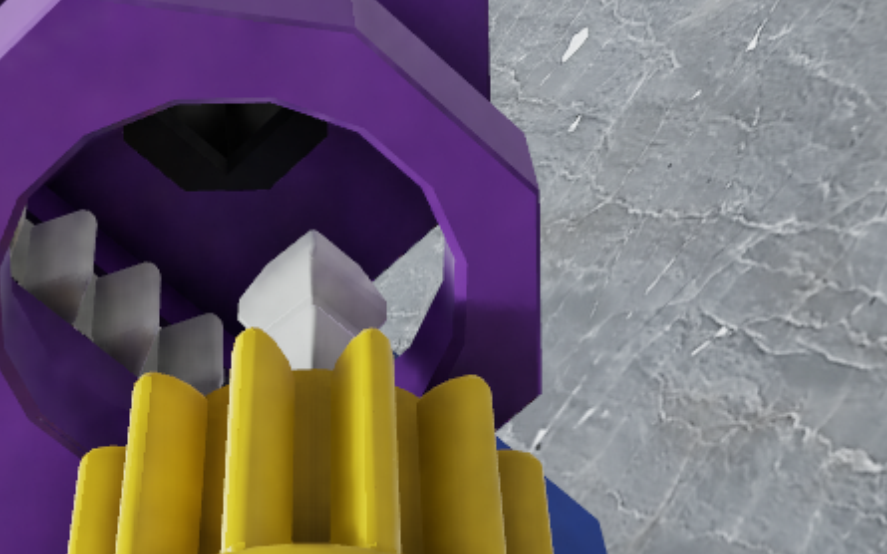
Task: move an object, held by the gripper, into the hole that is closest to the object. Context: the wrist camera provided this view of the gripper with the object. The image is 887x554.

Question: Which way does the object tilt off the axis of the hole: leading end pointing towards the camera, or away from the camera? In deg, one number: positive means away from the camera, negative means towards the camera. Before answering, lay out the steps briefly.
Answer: If it were straight, the object would be seen about 32° from end-on
It's seen about 37° from end-on
Its tail end leans 37 - 32 = 5° away from the camera, so its leading end points towards the camera
Answer: -5
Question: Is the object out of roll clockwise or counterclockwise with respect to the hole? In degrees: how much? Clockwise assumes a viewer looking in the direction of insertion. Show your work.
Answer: Across its leading end, its midline runs from (284, 287) to (342, 242)
Matched to the hole, that would run from (283, 287) to (342, 242)
So it's rolled about 1° counterclockwise
Answer: counterclockwise, 1°
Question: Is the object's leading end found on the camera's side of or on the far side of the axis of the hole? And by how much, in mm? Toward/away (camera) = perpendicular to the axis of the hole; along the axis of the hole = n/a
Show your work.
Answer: Leading end at (313, 265), hole at (224, 100)
Gap along the axis ≈ 19.6 mm
Pushed straight in, it lands at (300, 122)
Its miss has a component of 27.3 px away from the camera
Scale that way ≈ 12.04 px/mm
Offset = 27.3 / 12.04 = 2.3 mm
Answer: far side, 2.3 mm
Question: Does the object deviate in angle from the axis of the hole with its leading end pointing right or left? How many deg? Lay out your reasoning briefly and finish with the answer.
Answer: Leading end at (313, 265)
20 mm back along its center line: (311, 474)
If it were straight, that would be at (329, 449)
The difference has a component of 19.2 px left
At about 17.21 px/mm, that's 19.2 / 17.21 = 1.1 mm
Its tail end leans asin(1.1 / 20) = 3° that way, so its leading end points right
Answer: right, 3°
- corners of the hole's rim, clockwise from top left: (150, 100), (224, 34), (297, 99), (224, 164)
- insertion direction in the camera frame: [-0.05, -0.43, 0.90]
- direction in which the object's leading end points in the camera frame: [0.00, -0.51, 0.86]
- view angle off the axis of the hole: 28°
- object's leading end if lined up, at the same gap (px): (227, 240)
